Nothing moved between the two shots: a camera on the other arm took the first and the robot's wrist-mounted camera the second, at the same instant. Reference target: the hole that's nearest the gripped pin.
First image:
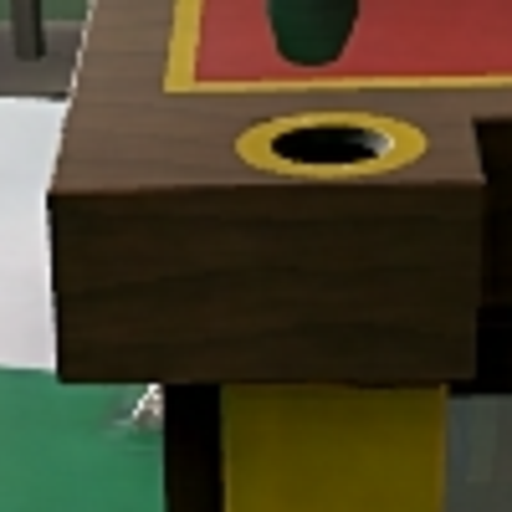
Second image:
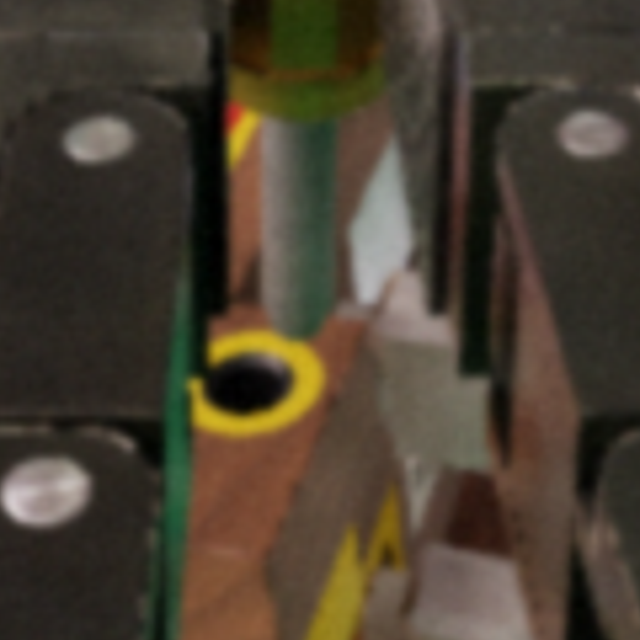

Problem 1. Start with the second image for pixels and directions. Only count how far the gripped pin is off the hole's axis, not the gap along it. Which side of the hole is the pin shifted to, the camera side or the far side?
The camera side, 3.6 mm.

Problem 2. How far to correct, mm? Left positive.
4.7 mm

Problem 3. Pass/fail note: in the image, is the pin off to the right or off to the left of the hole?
Off to the right

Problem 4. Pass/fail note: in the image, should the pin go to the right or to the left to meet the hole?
To the left

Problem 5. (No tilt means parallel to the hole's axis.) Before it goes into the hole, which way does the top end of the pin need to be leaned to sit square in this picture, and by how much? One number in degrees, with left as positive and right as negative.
7°

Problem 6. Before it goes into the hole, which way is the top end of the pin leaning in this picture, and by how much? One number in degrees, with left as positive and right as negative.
-7°

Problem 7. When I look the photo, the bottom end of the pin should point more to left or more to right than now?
right
